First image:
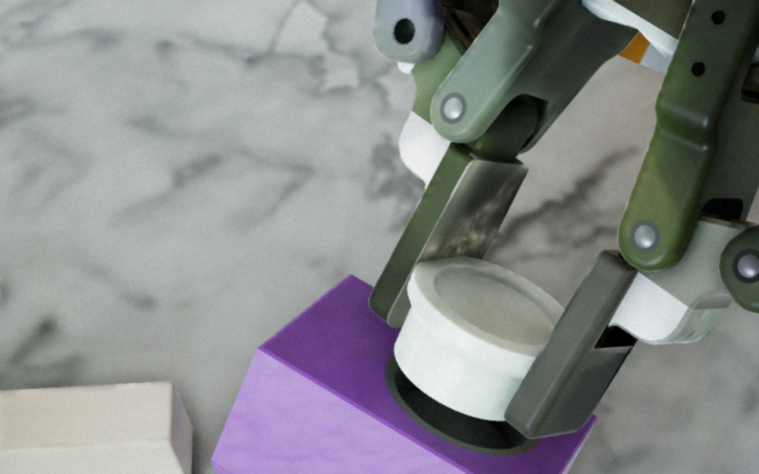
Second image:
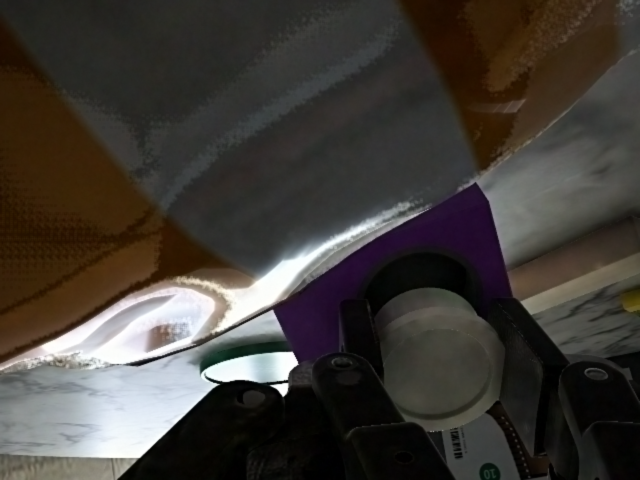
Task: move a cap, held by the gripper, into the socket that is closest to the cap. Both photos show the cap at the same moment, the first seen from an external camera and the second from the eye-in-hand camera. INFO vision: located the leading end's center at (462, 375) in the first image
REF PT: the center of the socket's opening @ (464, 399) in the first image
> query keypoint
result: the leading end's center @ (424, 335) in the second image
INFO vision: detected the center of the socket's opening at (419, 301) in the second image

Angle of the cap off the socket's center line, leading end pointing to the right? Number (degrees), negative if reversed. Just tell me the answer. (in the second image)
1
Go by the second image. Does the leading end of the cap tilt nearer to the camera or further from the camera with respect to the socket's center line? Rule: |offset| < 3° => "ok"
ok
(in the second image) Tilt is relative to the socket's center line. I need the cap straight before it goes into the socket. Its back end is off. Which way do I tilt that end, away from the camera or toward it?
Away from the camera.
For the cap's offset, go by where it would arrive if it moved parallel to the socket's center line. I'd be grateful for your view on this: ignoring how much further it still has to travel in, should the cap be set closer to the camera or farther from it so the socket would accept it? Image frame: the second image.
closer
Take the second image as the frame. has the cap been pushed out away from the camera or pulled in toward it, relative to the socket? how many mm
pushed out away from the camera, 5.2 mm
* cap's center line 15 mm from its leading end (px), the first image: (493, 311)
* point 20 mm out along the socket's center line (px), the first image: (504, 318)
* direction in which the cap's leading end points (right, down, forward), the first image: [-0.37, 0.84, 0.41]
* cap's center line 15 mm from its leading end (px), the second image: (435, 371)
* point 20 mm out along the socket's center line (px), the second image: (435, 348)
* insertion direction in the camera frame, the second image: [-0.05, -0.46, 0.88]
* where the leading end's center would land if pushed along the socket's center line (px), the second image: (418, 318)
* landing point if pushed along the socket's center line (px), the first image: (447, 405)
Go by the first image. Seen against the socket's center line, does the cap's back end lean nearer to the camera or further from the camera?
further
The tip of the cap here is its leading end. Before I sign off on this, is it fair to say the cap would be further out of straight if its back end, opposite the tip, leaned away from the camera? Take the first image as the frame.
Yes
